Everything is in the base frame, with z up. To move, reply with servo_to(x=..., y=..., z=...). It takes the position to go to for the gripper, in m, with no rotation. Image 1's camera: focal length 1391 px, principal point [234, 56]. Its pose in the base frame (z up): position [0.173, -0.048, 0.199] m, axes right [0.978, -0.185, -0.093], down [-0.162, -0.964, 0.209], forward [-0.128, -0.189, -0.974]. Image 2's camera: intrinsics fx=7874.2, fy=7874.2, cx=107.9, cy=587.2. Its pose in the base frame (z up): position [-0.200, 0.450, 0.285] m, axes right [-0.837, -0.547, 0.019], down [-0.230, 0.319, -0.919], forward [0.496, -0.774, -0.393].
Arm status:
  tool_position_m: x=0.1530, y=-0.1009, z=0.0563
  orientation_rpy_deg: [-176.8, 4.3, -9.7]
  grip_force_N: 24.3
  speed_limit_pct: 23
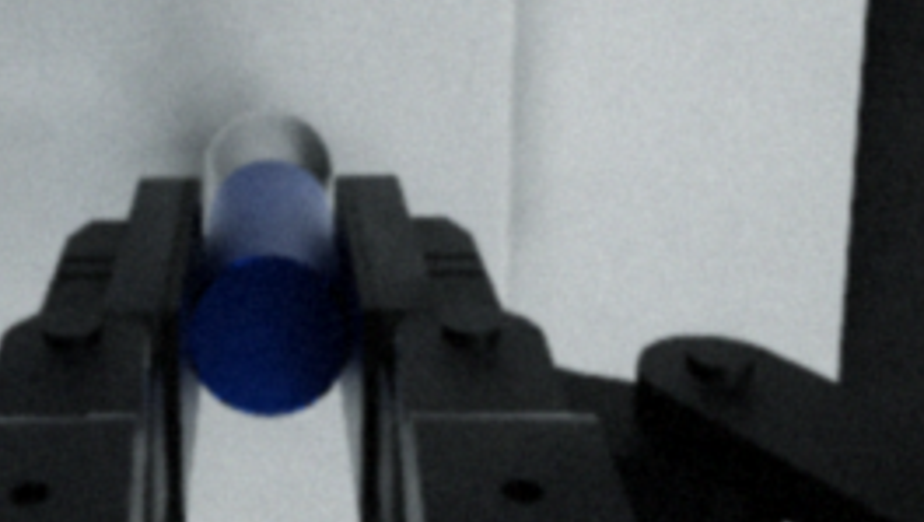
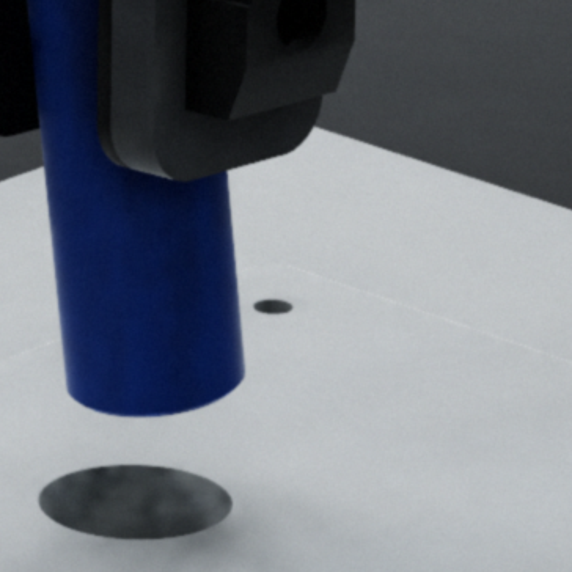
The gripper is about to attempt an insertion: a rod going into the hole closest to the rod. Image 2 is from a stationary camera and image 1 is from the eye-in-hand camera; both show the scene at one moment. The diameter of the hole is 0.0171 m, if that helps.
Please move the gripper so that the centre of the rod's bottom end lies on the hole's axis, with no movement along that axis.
servo_to(x=0.1526, y=-0.0973, z=0.0563)
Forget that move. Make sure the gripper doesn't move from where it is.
servo_to(x=0.1530, y=-0.1009, z=0.0563)
